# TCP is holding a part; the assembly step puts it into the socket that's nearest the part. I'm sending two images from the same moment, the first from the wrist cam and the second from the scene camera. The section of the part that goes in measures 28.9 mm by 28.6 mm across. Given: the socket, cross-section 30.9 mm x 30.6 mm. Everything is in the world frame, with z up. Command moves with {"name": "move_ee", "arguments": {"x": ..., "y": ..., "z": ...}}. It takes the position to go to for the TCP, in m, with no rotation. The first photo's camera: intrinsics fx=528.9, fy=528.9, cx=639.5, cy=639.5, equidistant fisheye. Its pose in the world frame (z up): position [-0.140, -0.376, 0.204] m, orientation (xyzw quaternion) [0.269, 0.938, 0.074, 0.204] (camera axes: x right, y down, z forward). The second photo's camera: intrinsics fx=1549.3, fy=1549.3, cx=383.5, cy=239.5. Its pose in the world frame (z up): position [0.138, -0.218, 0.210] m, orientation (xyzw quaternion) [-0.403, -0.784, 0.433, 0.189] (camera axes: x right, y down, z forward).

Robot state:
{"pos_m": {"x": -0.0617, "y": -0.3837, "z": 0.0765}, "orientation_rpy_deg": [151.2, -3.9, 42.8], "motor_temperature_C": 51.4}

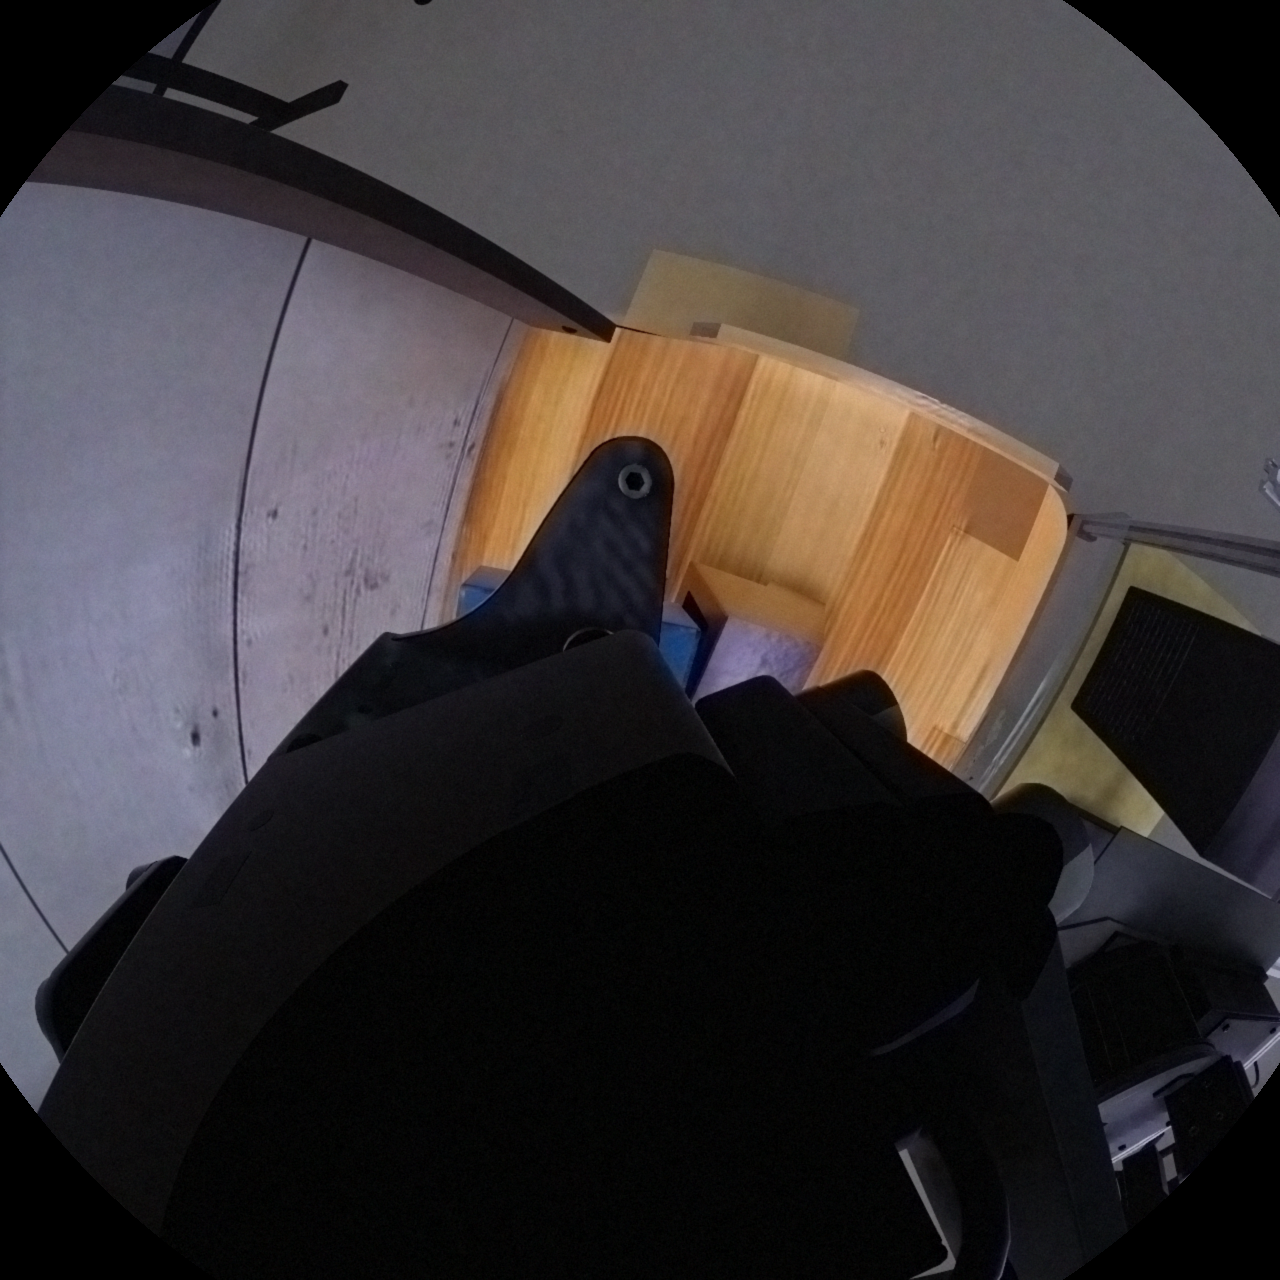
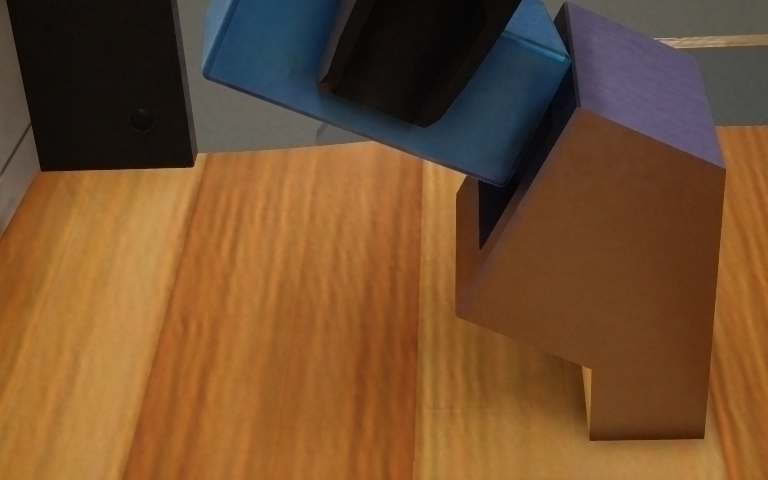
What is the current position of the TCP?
{"x": -0.0617, "y": -0.3837, "z": 0.0765}
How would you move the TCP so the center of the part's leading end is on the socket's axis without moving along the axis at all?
{"name": "move_ee", "arguments": {"x": -0.0580, "y": -0.3875, "z": 0.0663}}
